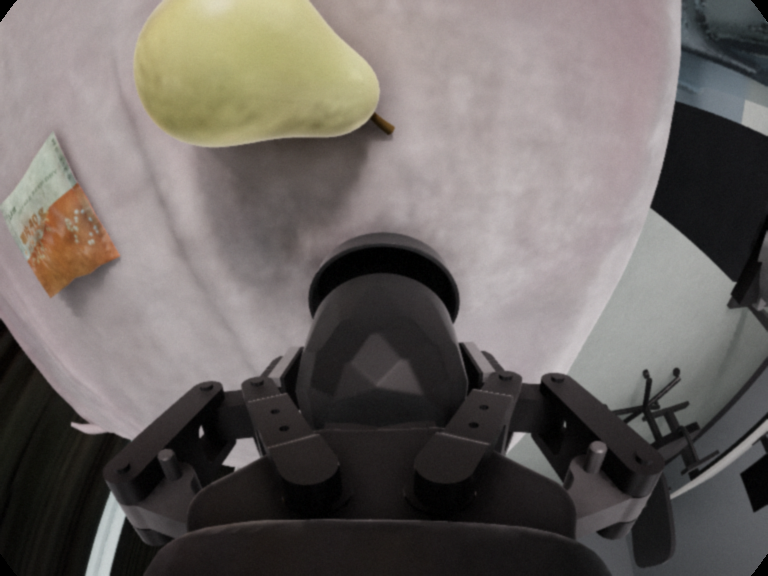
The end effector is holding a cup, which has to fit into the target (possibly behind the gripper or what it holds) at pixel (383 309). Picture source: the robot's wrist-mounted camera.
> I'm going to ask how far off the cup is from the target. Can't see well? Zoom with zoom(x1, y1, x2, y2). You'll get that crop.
zoom(250, 170, 540, 460)
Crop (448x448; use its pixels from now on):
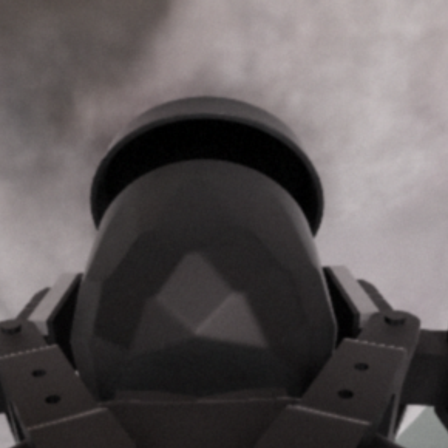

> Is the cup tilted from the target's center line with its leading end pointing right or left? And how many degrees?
Left, 1°

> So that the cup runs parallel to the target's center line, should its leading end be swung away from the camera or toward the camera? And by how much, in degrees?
Toward, 15°

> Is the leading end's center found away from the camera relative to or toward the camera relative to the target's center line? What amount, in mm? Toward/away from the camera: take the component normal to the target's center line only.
Away, 9.0 mm

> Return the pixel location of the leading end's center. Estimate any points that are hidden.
(204, 263)

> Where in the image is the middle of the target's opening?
(206, 215)

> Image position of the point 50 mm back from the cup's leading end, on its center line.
(204, 364)

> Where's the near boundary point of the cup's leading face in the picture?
(207, 159)

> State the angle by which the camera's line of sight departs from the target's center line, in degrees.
42°

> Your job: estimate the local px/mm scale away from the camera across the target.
2.1

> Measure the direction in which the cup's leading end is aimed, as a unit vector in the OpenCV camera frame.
[0.00, -0.38, 0.92]

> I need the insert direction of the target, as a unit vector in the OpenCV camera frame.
[0.02, -0.61, 0.79]

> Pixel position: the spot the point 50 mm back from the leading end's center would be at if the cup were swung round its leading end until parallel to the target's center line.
(199, 393)

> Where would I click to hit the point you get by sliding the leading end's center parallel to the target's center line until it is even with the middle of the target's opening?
(205, 234)
